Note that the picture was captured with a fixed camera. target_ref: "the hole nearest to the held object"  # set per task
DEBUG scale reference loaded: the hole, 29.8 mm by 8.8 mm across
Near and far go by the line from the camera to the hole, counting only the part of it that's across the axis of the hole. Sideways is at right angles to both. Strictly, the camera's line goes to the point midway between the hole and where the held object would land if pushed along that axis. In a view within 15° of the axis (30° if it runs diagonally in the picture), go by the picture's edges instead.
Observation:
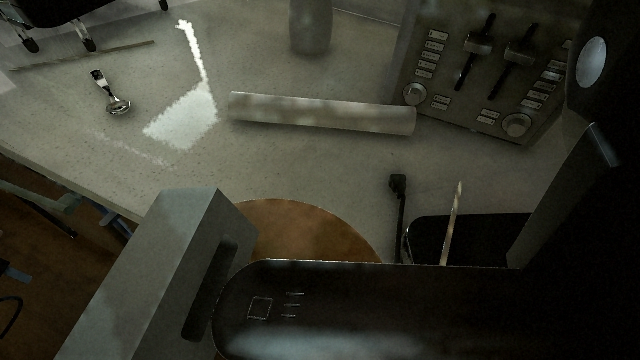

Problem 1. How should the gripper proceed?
Tilt the held object's back end 6.9° farther from the camera, pivoting on its leading end. Shift the held object 5 mm up in the image and 3 mm farther from the camera. Then guide it straight in.
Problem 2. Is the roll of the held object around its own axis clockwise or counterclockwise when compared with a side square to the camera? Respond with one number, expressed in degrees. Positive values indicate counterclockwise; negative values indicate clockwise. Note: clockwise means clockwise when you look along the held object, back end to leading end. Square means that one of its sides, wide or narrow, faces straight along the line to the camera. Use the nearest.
-14.3
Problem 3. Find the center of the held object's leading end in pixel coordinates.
(220, 303)
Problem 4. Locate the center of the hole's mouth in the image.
(212, 284)
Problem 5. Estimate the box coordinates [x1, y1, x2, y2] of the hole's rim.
[177, 231, 239, 344]
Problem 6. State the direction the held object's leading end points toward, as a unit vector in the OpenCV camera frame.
[-0.87, 0.13, 0.48]
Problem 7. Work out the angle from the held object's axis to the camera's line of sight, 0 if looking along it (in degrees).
43.4°
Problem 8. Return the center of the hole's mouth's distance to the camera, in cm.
9.7 cm
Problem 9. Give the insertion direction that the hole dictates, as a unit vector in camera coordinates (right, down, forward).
[-0.92, 0.06, 0.39]
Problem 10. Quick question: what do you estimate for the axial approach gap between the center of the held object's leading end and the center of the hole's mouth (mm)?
6 mm
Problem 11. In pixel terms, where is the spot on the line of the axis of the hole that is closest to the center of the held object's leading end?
(229, 286)
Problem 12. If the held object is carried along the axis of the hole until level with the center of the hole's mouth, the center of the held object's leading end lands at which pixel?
(202, 301)
